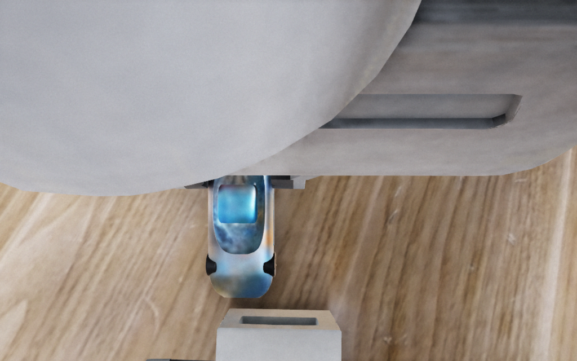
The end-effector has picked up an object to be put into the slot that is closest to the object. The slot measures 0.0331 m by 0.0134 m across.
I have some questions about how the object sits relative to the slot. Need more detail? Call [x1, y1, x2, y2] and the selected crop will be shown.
[160, 91, 430, 361]
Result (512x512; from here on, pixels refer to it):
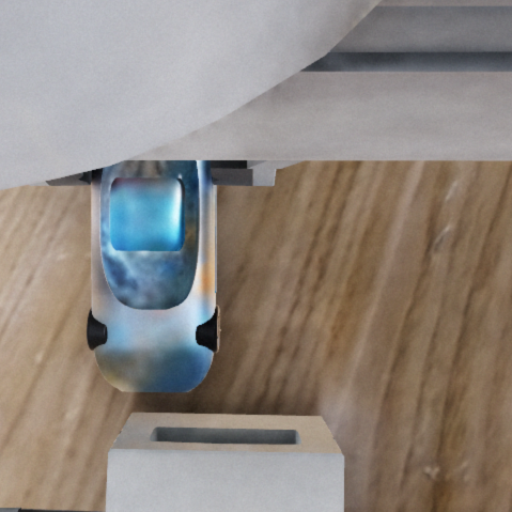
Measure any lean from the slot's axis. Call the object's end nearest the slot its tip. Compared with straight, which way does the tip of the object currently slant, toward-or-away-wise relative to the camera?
Away from the camera
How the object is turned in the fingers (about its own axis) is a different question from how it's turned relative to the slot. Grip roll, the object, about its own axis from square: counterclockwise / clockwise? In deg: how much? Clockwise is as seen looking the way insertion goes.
clockwise, 2 degrees
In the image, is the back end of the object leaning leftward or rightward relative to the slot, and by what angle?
Leftward, 2°
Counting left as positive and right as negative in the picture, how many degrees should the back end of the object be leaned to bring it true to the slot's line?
-2°
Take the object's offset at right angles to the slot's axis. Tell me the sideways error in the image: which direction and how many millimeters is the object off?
Left, 16.8 mm
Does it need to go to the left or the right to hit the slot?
right
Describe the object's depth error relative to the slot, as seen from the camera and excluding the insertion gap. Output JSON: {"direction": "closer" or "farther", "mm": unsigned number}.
{"direction": "farther", "mm": 18.1}
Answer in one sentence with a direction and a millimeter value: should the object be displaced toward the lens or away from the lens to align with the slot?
It should be displaced 18.1 mm toward the lens.
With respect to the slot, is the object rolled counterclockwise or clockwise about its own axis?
clockwise
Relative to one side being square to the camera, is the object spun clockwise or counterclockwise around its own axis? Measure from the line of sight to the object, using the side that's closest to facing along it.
clockwise
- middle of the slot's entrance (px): x=225, y=435
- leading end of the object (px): x=154, y=391
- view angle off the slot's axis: 76 degrees
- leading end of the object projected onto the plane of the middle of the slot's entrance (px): x=154, y=416
